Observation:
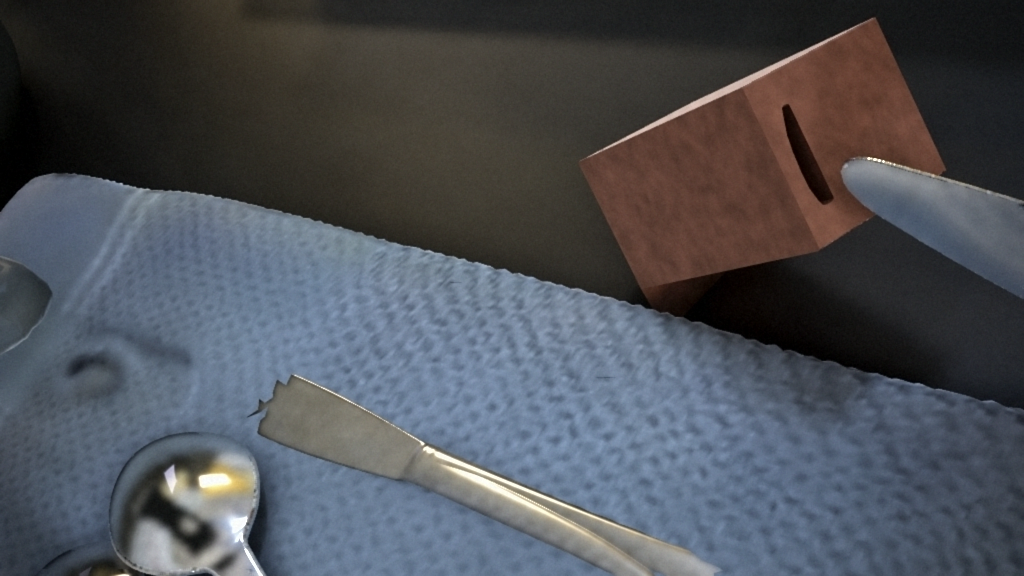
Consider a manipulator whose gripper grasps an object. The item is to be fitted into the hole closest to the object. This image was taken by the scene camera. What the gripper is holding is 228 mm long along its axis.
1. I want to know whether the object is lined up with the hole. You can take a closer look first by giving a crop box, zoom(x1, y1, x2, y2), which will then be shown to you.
zoom(724, 30, 1024, 330)
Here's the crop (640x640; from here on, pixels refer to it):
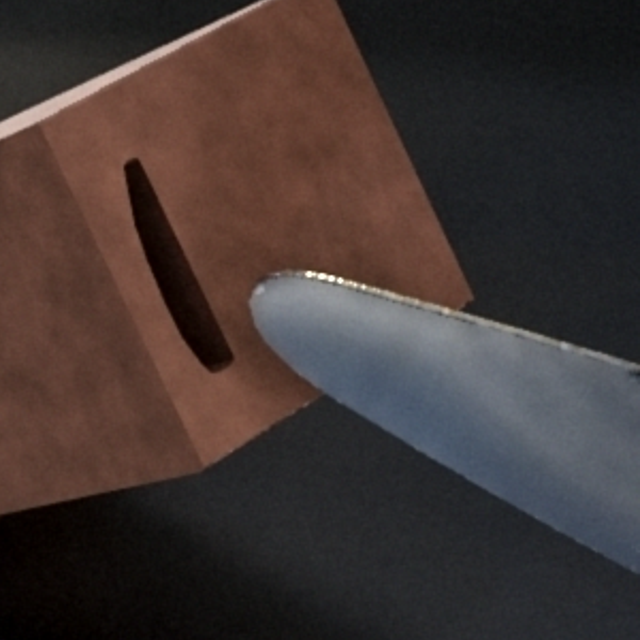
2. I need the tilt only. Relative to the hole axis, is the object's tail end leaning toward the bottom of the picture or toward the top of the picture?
Down
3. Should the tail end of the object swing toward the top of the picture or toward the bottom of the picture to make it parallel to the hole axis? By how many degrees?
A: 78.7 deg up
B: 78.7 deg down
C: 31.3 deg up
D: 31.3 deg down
C
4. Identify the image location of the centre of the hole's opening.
(170, 268)
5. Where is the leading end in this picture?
(251, 299)
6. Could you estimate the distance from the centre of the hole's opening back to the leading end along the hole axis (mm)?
7.5
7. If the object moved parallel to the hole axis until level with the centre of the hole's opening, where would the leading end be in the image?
(190, 318)
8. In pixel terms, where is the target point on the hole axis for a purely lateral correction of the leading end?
(230, 248)
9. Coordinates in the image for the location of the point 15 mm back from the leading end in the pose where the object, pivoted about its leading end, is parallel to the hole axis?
(387, 258)
